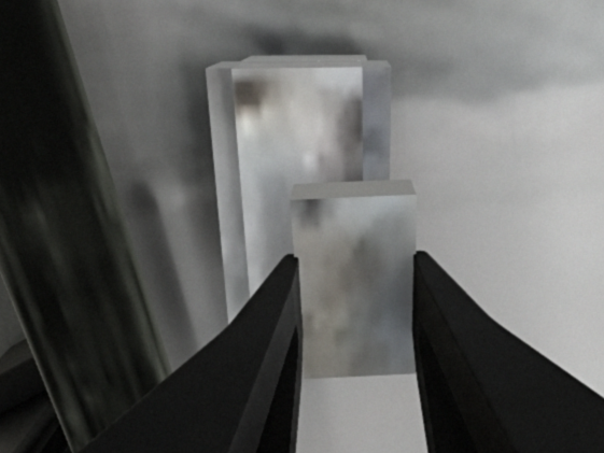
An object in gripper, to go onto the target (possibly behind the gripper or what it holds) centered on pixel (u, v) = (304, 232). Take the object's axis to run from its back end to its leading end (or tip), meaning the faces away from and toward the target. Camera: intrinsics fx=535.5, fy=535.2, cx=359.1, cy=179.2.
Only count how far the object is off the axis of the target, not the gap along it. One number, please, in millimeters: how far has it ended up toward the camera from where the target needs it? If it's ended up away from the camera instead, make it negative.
-2.9 mm

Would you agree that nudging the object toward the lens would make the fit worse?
No

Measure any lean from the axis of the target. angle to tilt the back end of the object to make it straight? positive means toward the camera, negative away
+2°

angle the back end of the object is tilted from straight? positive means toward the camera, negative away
-2°

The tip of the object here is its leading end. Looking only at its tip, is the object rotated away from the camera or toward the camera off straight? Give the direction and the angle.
Toward the camera, 2°

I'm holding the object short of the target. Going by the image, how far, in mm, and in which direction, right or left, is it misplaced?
12.7 mm, right

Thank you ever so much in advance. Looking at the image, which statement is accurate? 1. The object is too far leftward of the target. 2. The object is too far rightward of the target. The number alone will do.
2

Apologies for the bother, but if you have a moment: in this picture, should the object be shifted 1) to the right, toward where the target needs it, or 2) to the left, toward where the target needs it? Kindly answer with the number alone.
2
